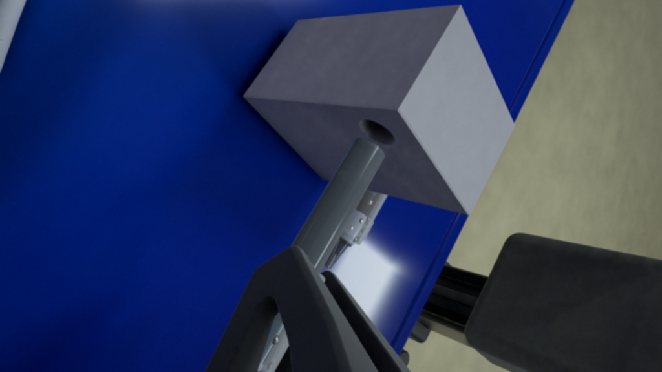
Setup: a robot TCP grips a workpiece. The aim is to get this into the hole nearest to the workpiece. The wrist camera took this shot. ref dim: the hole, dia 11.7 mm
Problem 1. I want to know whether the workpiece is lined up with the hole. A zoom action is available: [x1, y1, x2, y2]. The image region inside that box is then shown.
[270, 50, 450, 230]
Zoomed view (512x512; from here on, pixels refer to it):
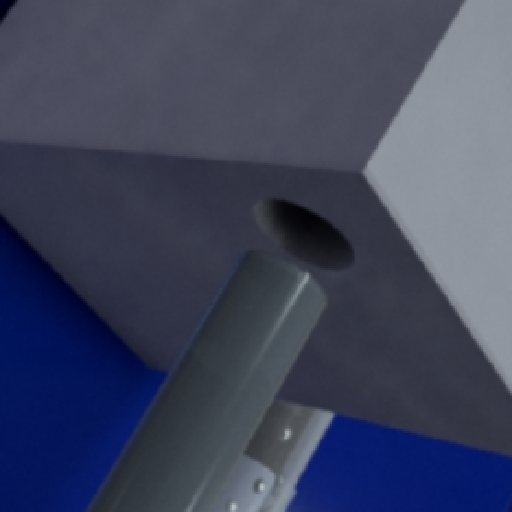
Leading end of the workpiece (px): (282, 279)
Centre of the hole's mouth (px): (303, 235)
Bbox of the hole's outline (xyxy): [253, 198, 354, 270]
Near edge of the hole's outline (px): (316, 213)
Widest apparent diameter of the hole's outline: 114 px
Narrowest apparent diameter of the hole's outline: 48 px
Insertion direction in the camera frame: [0.50, -0.82, 0.28]
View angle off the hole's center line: 65°
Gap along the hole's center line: 0.60 cm
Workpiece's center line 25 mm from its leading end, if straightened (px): (156, 489)
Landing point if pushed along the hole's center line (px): (311, 232)
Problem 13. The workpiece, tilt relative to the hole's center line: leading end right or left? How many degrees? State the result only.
Left, 1°
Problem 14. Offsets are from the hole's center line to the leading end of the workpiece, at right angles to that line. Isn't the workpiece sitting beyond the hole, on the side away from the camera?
No
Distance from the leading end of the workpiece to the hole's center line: 0.16 cm
